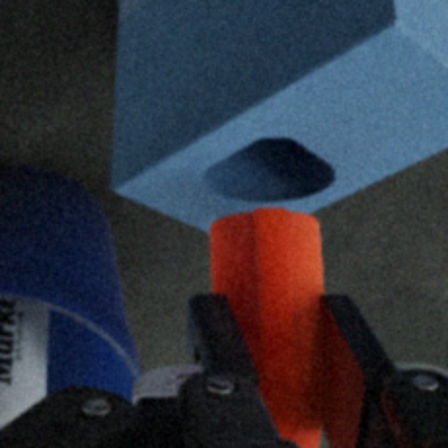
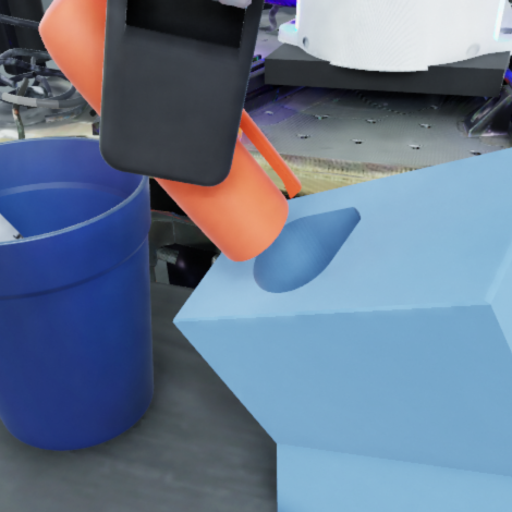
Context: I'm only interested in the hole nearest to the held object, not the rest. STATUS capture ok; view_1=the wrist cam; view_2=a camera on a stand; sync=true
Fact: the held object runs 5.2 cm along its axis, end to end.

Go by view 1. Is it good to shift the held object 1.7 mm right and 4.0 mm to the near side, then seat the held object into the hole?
No. Tilt the held object's tail end 6.9° to the near side, pivoting on its leading end. Then make that move, and slide it straight in.

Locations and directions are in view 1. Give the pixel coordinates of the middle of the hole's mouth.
x=269, y=175

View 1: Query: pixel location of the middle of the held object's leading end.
x=264, y=223

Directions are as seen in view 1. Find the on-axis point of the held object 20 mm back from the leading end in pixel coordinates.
x=269, y=317

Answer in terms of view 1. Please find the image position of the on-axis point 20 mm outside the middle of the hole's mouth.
x=274, y=262

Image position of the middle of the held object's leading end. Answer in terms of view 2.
x=259, y=224

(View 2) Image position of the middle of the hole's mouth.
x=299, y=249

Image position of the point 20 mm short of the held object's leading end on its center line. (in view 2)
x=193, y=148

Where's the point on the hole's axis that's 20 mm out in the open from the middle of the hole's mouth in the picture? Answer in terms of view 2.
x=248, y=169

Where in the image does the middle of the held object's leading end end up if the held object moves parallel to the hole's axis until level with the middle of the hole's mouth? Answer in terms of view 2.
x=281, y=257

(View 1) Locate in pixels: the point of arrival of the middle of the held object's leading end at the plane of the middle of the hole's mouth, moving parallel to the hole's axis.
x=262, y=185

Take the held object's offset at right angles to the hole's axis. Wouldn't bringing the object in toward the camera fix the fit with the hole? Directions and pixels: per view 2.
Yes
